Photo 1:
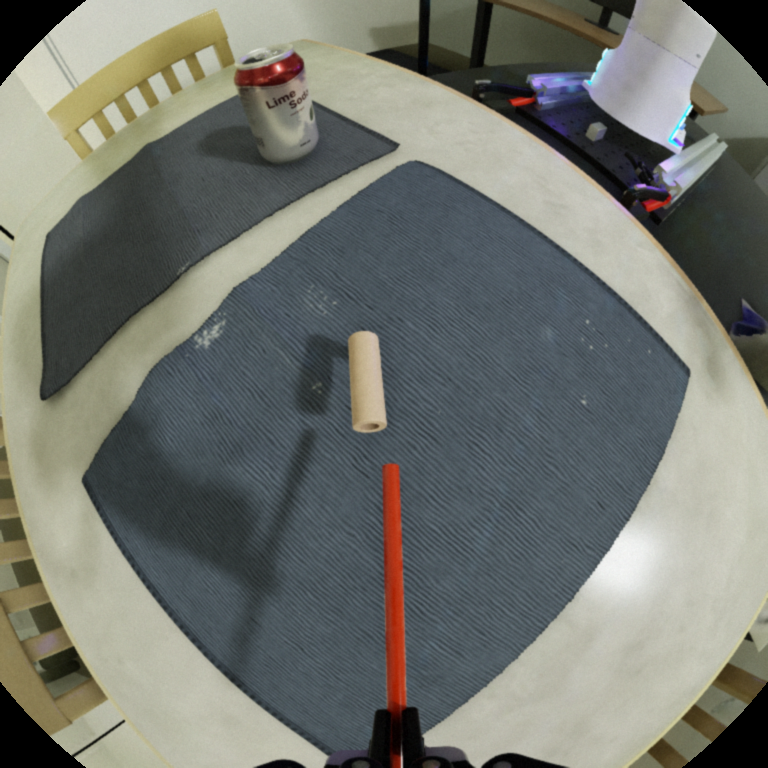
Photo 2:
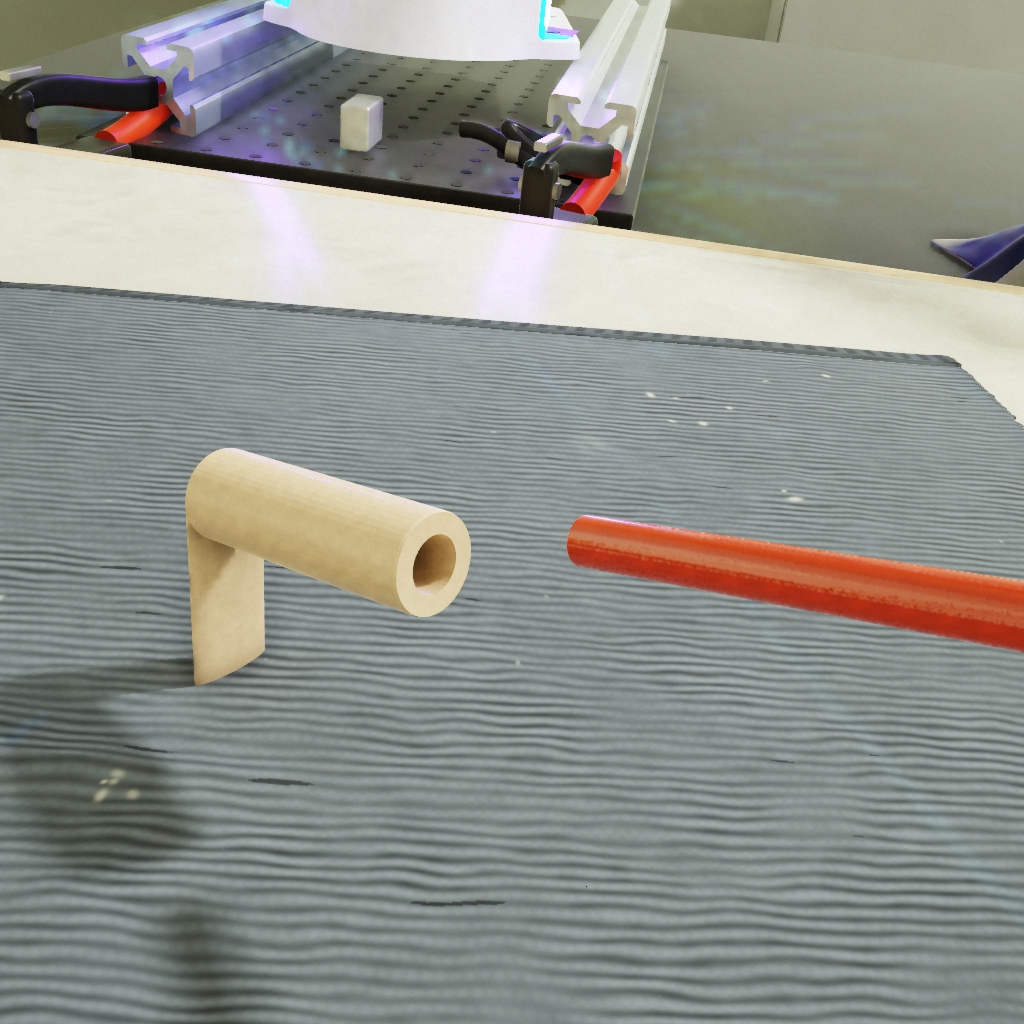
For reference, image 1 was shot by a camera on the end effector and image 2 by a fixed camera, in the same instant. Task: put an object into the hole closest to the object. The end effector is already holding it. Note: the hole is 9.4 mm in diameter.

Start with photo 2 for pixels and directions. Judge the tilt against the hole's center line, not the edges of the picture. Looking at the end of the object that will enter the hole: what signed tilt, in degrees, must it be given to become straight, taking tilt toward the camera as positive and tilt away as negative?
7°
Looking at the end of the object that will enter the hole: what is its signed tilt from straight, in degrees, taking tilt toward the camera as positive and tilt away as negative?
-7°
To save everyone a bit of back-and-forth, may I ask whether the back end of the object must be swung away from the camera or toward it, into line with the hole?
Away
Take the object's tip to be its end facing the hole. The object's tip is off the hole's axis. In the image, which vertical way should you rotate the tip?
Up
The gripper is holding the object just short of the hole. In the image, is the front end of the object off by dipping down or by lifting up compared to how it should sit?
down
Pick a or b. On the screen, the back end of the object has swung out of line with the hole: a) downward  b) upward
b
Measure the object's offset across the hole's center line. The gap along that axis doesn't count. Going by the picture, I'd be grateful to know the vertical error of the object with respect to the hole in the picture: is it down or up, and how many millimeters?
Up, 9.7 mm
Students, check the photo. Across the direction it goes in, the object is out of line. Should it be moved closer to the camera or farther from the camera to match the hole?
Closer
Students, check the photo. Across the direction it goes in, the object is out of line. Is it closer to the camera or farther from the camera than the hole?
Farther
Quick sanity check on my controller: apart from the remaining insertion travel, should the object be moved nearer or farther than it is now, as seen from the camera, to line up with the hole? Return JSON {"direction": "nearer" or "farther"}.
{"direction": "nearer"}
